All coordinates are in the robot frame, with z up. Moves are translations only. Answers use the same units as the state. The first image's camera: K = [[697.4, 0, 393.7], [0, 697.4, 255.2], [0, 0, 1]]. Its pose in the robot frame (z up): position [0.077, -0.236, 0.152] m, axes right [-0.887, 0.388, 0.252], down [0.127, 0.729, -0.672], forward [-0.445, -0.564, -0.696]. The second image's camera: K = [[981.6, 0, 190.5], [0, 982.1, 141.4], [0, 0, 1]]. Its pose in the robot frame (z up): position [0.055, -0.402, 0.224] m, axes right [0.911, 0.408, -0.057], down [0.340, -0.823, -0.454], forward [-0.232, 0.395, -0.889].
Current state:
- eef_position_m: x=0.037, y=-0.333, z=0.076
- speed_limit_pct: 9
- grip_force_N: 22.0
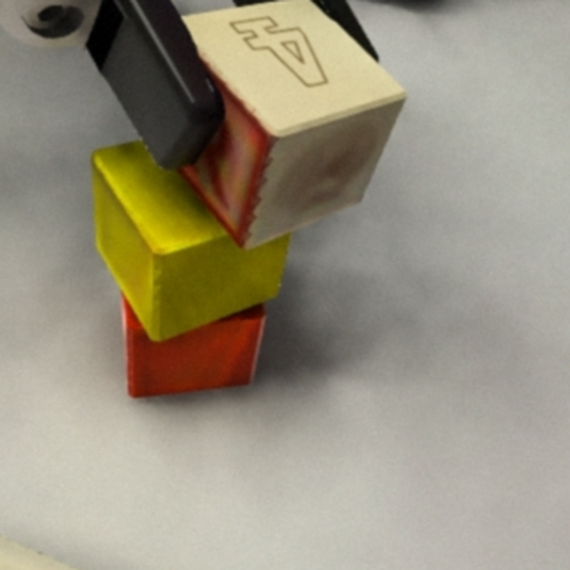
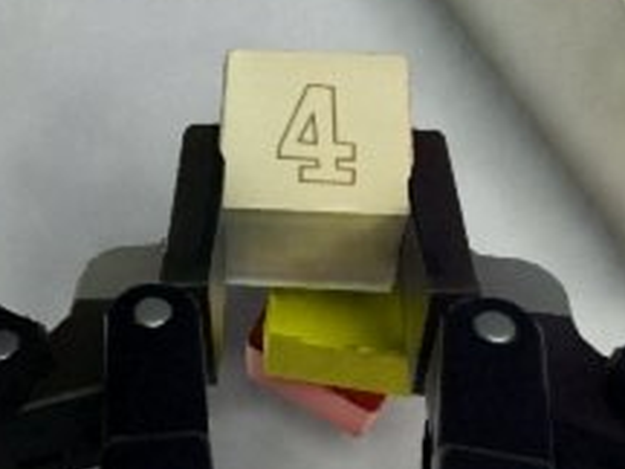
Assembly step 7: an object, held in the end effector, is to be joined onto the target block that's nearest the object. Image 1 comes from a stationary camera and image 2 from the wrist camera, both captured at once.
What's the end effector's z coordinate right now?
0.076
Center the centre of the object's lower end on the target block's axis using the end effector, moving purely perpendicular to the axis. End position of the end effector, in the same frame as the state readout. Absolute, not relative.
x=0.049, y=-0.337, z=0.076
